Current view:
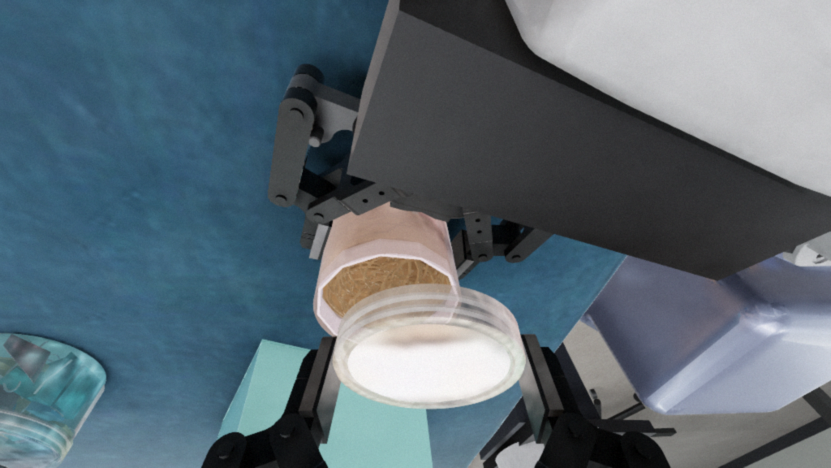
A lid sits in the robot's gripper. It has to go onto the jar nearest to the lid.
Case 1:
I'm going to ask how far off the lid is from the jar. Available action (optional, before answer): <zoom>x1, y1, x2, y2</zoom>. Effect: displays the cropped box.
<zoom>220, 48, 640, 468</zoom>
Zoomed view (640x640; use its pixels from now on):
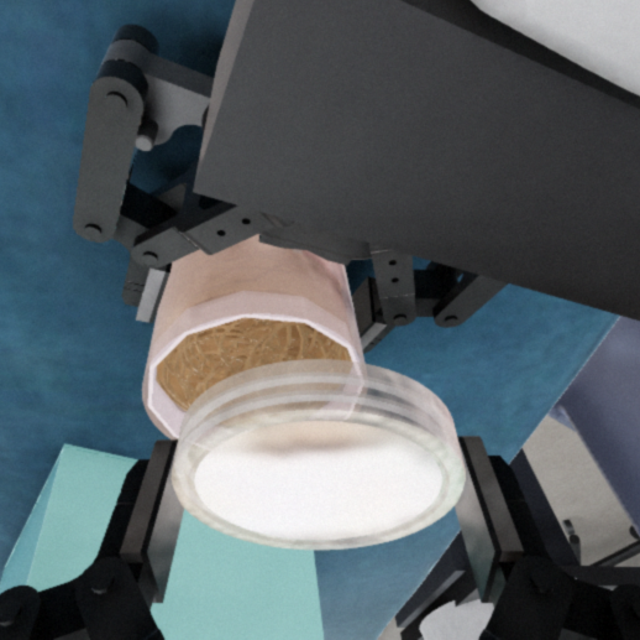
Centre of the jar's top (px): [253, 394]
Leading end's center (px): [316, 446]
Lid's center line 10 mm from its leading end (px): [317, 477]
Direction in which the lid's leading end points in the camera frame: [0.01, -0.67, 0.74]
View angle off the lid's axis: 60°
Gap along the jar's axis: 25.6 mm
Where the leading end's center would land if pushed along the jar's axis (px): [307, 381]
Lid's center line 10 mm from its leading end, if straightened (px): [320, 476]

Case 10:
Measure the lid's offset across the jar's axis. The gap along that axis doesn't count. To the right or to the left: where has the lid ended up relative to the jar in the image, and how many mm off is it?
To the right, 19.0 mm

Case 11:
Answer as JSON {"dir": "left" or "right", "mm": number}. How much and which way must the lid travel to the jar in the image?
{"dir": "left", "mm": 19.0}

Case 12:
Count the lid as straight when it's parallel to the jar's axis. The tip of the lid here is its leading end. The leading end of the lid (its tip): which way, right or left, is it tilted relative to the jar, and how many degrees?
Right, 6°

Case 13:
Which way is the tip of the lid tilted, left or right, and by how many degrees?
Right, 6 degrees

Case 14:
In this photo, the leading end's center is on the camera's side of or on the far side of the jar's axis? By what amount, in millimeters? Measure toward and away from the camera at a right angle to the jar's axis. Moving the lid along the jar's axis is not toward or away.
4.2 mm to the camera's side

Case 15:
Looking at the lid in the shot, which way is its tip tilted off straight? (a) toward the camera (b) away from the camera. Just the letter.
a

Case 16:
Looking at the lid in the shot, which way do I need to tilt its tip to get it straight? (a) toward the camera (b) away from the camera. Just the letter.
b
